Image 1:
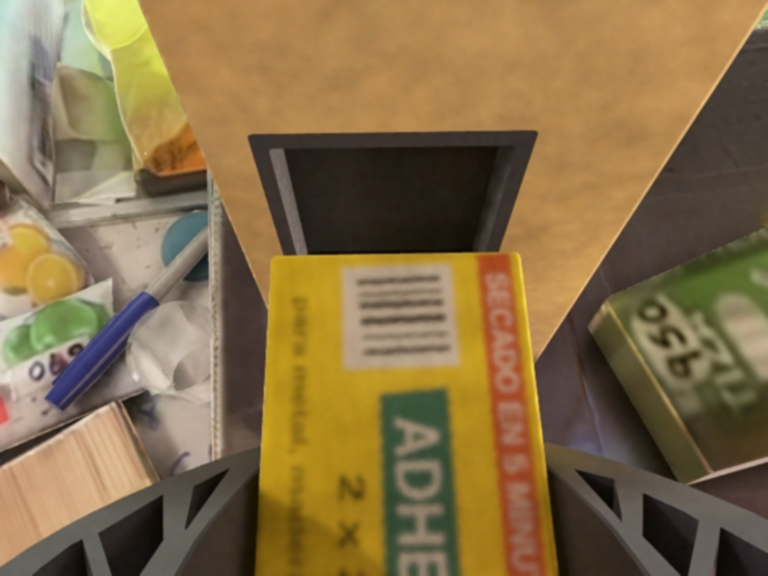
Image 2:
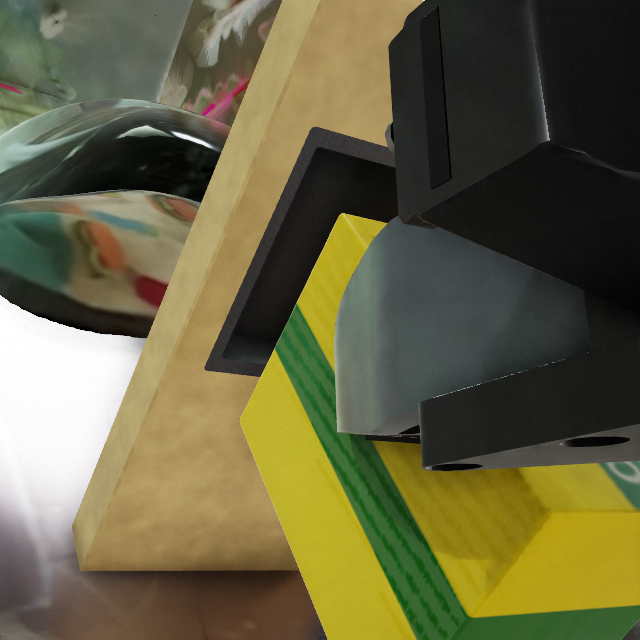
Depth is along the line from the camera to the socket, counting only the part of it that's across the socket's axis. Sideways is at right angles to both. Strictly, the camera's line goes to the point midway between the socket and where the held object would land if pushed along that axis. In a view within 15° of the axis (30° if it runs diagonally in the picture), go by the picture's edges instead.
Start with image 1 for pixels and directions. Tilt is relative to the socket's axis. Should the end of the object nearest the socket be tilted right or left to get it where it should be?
right

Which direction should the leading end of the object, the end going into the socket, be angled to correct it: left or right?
right

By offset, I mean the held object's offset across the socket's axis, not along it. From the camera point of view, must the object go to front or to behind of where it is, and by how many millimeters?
To front, 4.5 mm

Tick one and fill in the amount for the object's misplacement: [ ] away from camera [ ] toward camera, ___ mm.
Away from camera, 4.5 mm

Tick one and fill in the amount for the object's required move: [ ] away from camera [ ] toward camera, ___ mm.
Toward camera, 4.5 mm
